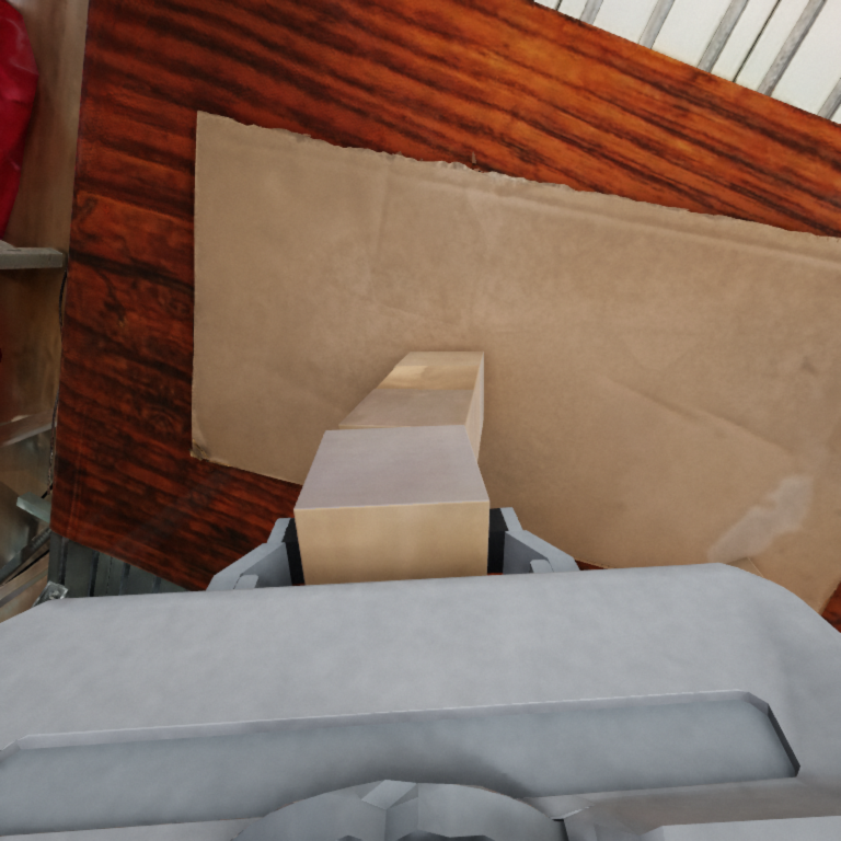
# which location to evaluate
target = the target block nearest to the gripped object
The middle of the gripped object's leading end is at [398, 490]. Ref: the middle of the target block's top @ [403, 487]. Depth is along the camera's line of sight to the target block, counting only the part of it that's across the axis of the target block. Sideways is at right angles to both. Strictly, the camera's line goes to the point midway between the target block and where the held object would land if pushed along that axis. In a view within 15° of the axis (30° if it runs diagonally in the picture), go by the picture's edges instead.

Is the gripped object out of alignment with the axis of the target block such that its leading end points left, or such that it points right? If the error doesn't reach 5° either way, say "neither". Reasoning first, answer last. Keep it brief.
Leading end at [398, 490]
50 mm back along its center line: [396, 566]
If it were straight, that would be at [365, 560]
The difference has a component of 30.2 px right
At about 2.94 px/mm, that's 30.2 / 2.94 = 10.3 mm
Its back end leans asin(10.3 / 50) = 12° that way, so its leading end points left
So: Left
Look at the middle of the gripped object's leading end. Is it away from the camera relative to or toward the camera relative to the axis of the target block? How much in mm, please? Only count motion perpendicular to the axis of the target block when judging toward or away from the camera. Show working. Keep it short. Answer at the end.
Leading end at [398, 490], target block at [403, 487]
Gap along the axis ≈ 9.2 mm
Pushed straight on, it lands at [402, 480]
Its miss has a component of 6.2 px toward the camera
Scale that way ≈ 1.87 px/mm
Offset = 6.2 / 1.87 = 3.3 mm
So: 3.3 mm toward
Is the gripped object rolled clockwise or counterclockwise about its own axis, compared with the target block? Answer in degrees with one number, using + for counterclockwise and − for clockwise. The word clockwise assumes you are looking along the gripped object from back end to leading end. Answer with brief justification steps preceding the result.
Across its leading end, its midline runs from [332, 492] to [463, 487]
Matched to the target block, that would run from [332, 493] to [463, 486]
So it's rolled about 1° clockwise
So: -1
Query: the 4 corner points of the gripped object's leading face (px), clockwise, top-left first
[324, 429], [464, 424], [463, 543], [338, 549]
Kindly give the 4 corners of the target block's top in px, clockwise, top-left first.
[336, 424], [465, 427], [466, 547], [349, 539]
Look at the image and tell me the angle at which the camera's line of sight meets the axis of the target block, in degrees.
31
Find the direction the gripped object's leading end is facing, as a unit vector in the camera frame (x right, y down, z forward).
[-0.03, -0.38, 0.93]
